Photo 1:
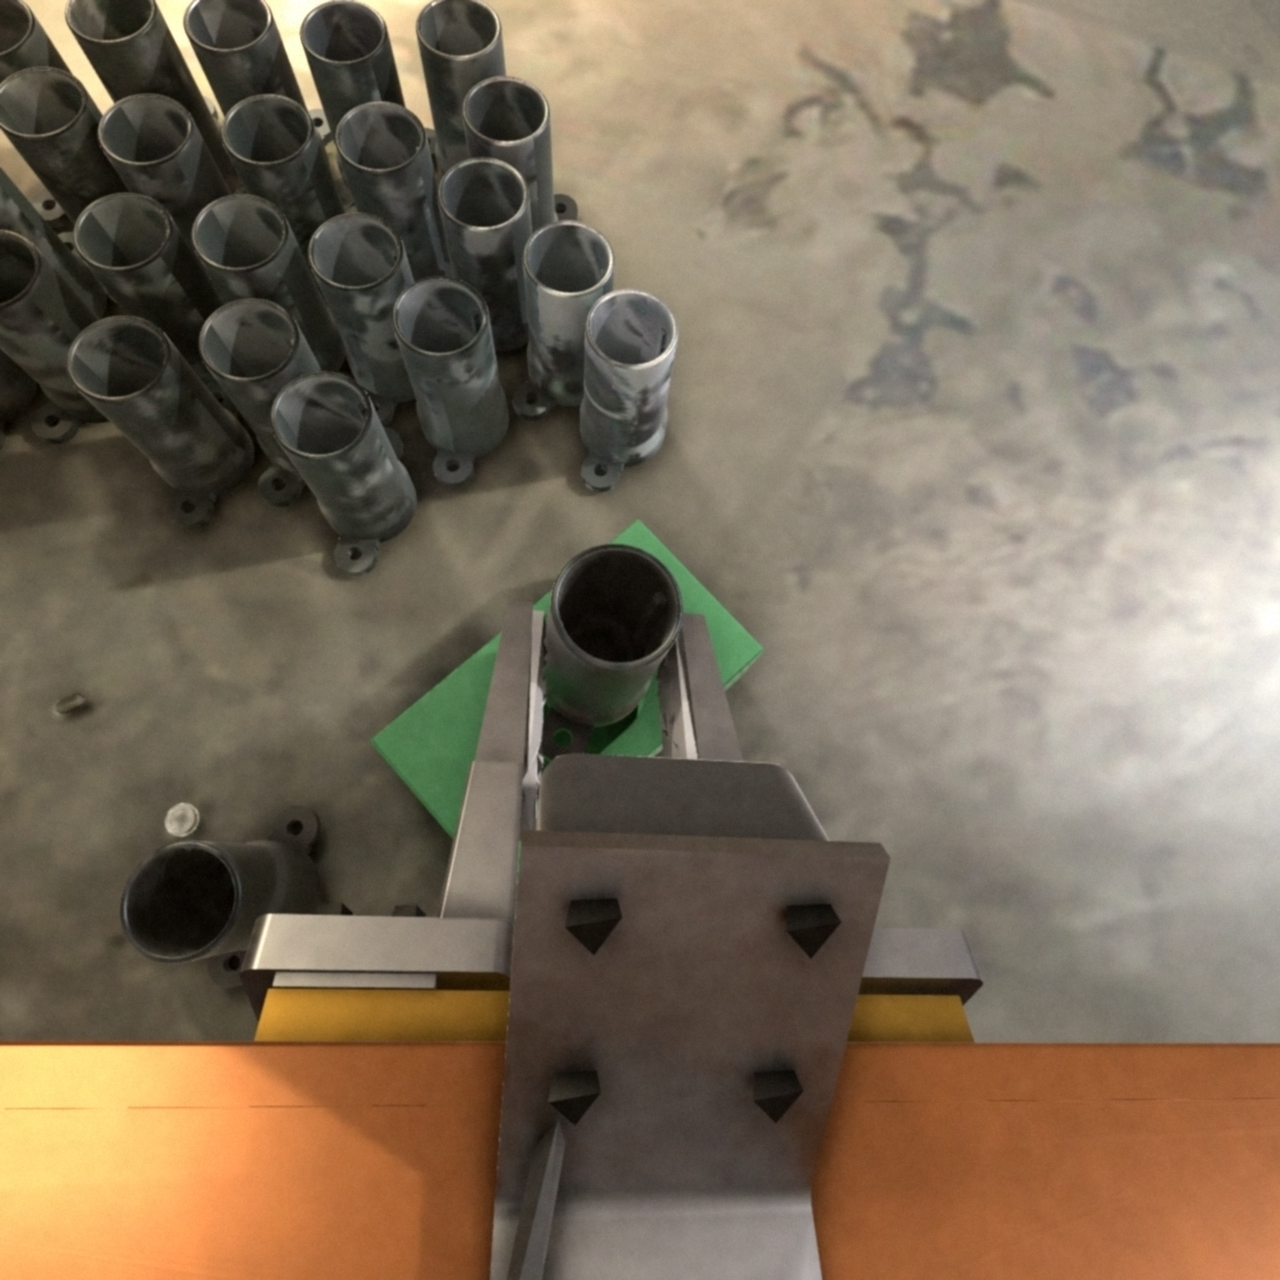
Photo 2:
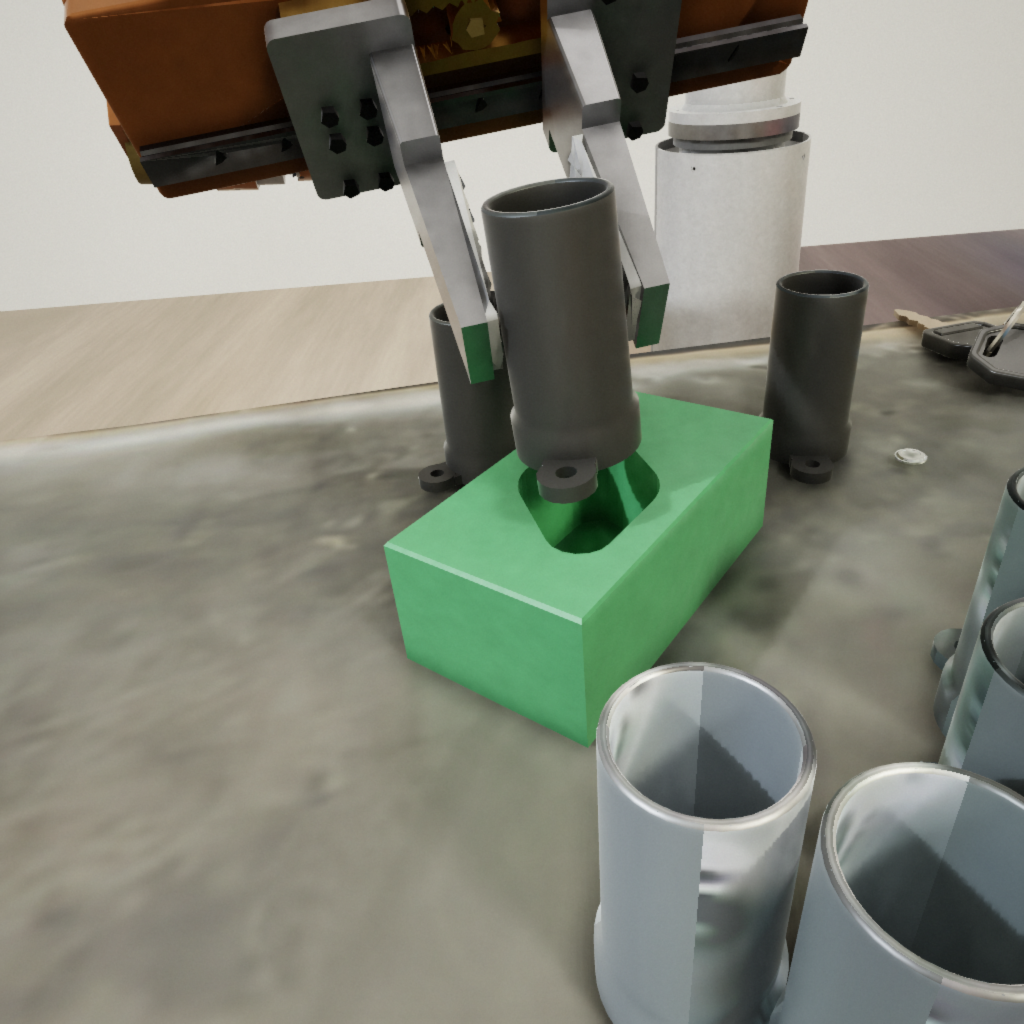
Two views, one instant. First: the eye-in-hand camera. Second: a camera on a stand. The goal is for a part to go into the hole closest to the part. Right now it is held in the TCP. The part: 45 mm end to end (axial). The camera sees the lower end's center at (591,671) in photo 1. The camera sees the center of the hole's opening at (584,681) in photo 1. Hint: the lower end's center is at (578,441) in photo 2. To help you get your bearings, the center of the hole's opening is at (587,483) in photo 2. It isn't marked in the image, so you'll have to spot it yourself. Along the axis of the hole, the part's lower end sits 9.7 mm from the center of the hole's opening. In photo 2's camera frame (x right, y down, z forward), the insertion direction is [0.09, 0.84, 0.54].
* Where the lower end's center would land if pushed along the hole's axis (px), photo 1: (591,680)
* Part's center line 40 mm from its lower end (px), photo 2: (550,225)
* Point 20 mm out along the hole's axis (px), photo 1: (584,660)
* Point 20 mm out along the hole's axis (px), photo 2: (584,389)
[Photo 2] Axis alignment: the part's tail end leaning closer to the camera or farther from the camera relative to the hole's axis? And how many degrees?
Closer, 2 deg
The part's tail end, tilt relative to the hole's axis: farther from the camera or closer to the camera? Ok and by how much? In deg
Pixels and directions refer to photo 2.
Closer, 2 deg
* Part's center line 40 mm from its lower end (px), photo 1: (614,614)
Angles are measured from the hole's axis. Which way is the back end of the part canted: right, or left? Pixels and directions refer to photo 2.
It's canted left.
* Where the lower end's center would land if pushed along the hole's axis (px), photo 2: (580,484)
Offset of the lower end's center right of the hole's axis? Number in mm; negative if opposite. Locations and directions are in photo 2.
-1.5
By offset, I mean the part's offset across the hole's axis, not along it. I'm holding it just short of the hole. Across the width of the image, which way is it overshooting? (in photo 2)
To the left.
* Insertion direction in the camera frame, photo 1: [-0.07, 0.26, 0.96]
